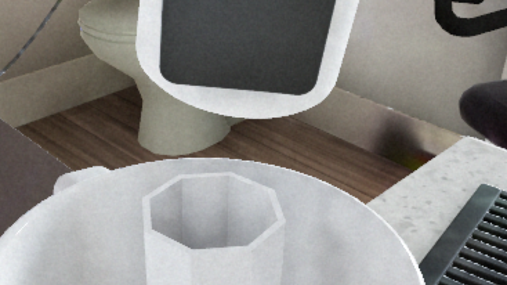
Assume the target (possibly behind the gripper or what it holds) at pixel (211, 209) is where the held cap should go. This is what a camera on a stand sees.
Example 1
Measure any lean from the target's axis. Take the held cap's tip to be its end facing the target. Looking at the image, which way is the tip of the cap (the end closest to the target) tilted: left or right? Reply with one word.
left
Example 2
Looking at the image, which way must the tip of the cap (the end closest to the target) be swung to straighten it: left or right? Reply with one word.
right
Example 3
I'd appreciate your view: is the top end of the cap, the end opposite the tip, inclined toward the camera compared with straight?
Yes
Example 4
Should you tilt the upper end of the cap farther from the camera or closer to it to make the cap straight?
farther
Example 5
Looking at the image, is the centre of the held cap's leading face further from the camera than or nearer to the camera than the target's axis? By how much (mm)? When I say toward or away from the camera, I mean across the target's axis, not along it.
nearer, 0.4 mm
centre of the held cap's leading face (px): [235, 65]
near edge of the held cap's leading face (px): [234, 122]
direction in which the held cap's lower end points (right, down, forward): [-0.15, 0.77, 0.62]
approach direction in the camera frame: [-0.03, 0.85, 0.52]
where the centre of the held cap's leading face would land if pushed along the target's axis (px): [231, 210]
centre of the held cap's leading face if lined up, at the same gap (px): [213, 63]
